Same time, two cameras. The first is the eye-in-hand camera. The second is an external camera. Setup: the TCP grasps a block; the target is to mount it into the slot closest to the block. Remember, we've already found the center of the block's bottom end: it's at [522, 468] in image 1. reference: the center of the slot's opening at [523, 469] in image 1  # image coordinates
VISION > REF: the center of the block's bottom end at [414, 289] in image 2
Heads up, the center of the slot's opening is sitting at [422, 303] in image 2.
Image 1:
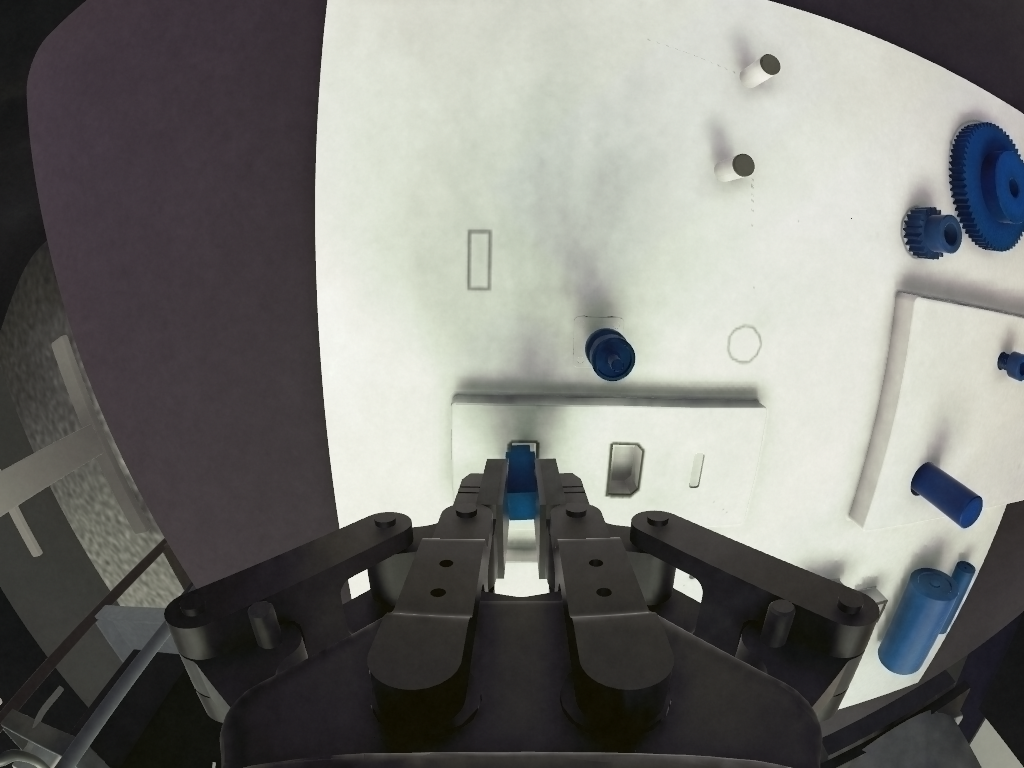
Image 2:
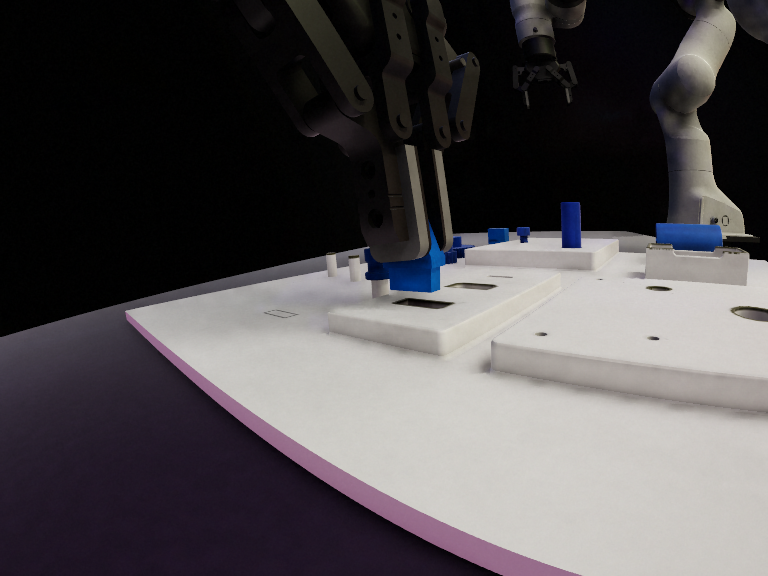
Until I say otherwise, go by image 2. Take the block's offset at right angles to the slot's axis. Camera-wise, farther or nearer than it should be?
Farther
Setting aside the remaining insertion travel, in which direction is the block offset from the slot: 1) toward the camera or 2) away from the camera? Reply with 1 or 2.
2
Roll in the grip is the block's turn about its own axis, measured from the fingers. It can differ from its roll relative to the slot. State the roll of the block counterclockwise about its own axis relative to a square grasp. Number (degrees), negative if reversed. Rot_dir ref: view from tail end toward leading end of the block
+4
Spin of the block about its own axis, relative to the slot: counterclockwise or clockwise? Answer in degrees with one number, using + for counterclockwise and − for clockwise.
+6
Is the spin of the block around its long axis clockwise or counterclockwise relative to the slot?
counterclockwise
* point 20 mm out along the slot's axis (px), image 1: [524, 496]
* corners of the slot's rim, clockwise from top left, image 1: [511, 442], [536, 443], [534, 494], [510, 494]
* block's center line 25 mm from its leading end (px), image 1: [523, 504]
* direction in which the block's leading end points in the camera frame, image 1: [0.01, -0.28, 0.96]
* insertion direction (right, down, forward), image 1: [0.01, -0.28, 0.96]
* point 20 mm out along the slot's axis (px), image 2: [419, 248]
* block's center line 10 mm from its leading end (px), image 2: [413, 262]
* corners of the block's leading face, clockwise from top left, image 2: [389, 290], [399, 286], [440, 289], [432, 293]
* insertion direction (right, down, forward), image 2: [0.07, 0.98, 0.17]
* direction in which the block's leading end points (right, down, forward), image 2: [0.06, 0.98, 0.18]
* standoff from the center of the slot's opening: 5 mm
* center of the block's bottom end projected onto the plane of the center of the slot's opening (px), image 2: [415, 302]
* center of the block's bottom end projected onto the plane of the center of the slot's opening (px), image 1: [522, 462]
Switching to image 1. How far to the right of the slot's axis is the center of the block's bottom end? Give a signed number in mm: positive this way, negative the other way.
0
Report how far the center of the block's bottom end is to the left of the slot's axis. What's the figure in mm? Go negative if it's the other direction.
0
